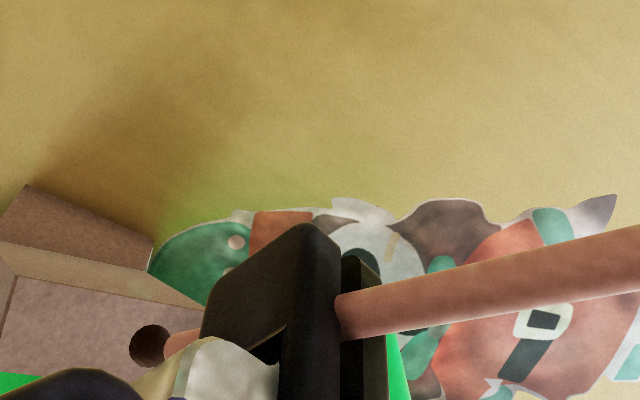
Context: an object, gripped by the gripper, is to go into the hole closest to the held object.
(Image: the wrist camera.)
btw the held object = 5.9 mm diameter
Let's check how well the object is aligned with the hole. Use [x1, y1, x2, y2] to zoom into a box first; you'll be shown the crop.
[100, 290, 210, 400]
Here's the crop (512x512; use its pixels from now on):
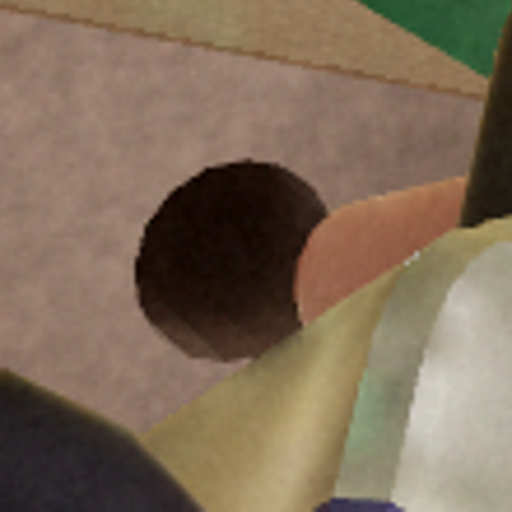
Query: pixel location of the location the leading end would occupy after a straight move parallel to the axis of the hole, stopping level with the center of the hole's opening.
[250, 212]
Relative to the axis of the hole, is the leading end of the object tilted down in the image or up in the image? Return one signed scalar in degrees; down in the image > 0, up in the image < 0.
19
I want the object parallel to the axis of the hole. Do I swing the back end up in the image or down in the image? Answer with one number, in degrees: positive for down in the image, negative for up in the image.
19
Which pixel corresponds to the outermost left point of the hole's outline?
[133, 278]
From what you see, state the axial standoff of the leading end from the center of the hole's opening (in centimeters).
1.1 cm
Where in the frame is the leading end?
[345, 289]
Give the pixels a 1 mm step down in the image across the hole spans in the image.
25.2
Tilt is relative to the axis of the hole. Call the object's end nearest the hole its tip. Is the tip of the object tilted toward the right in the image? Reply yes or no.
no
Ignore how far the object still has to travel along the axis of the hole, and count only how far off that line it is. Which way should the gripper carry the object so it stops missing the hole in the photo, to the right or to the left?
It should carry it to the left.
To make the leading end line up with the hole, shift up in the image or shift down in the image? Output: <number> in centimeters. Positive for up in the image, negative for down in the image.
-0.2
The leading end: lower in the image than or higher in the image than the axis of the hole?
higher
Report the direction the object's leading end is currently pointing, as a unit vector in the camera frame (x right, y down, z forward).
[-0.69, 0.26, 0.67]
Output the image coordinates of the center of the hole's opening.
[236, 261]
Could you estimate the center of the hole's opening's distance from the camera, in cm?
13.2 cm
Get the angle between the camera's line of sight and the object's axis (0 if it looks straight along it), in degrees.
33 deg
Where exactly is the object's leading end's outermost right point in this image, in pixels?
[413, 278]
